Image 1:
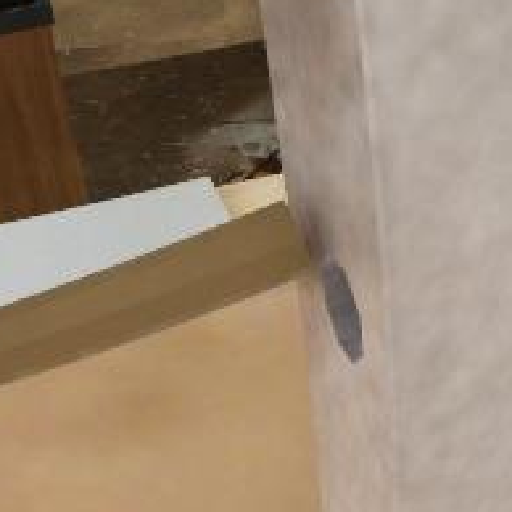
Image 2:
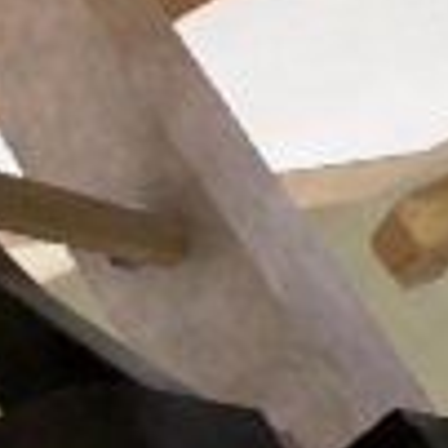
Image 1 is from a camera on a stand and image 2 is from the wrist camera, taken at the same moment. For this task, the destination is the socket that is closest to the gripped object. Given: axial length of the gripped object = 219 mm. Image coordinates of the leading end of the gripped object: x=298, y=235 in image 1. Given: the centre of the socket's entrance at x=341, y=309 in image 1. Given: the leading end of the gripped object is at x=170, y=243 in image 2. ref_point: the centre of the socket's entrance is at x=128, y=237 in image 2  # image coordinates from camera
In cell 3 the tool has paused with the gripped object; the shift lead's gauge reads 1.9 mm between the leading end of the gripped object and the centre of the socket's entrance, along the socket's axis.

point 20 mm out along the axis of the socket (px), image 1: x=164, y=354
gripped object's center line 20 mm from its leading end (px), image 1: x=137, y=298
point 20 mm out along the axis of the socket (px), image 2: x=64, y=245
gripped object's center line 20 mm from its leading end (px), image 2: x=104, y=227
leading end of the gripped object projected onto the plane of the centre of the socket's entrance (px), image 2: x=176, y=242
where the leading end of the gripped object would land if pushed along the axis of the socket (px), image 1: x=313, y=231

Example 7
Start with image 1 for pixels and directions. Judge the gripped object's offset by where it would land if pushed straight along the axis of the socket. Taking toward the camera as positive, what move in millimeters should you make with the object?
3 mm

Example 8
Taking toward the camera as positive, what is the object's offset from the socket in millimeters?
-3 mm

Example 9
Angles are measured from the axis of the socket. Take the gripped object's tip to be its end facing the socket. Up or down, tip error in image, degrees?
Up 8°

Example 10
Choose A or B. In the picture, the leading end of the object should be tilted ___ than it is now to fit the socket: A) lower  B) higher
A

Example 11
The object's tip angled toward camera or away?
toward
